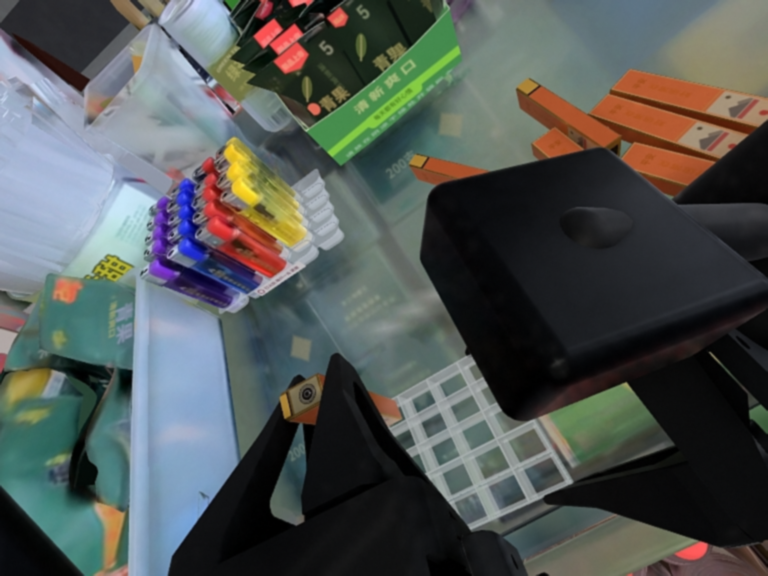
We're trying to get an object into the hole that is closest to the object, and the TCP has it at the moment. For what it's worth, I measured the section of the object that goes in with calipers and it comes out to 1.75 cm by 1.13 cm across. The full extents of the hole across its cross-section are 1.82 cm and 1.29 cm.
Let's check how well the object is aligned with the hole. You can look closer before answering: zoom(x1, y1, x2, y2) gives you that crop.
zoom(350, 380, 450, 480)
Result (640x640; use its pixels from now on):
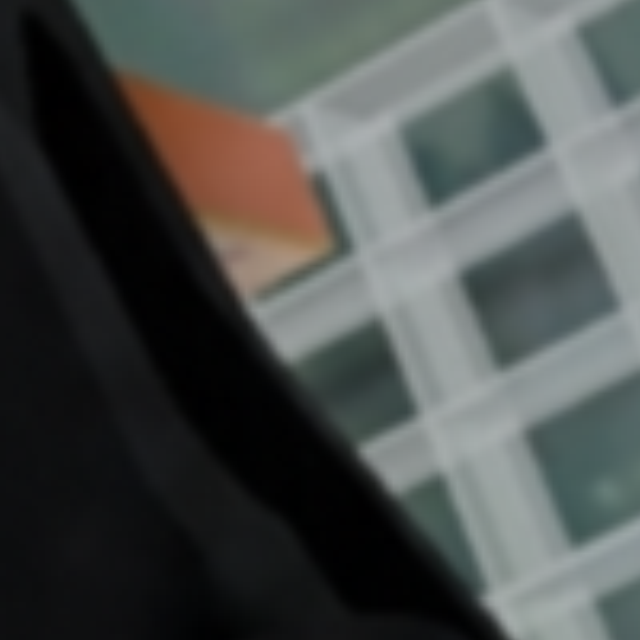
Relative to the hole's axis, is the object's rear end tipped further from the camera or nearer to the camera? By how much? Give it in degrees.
nearer, 5°
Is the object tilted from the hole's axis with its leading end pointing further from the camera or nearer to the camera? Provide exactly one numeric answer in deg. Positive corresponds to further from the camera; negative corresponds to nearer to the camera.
5
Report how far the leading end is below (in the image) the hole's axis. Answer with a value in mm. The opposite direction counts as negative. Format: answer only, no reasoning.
0.4
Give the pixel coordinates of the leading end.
(227, 232)
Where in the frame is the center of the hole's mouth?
(240, 229)
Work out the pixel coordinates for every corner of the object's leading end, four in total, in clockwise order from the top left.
(120, 214), (289, 126), (339, 251), (164, 339)
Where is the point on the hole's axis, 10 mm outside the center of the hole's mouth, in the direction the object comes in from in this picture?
(185, 218)
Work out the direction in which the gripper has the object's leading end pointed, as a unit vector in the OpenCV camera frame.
[0.38, 0.39, 0.84]
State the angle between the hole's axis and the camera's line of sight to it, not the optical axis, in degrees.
28°
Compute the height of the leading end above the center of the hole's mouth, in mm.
1.5 mm
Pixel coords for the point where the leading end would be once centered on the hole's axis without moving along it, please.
(232, 228)
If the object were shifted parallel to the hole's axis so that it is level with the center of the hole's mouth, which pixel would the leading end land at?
(235, 233)
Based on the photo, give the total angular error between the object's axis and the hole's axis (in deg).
5°
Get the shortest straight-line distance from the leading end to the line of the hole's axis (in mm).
0.6 mm
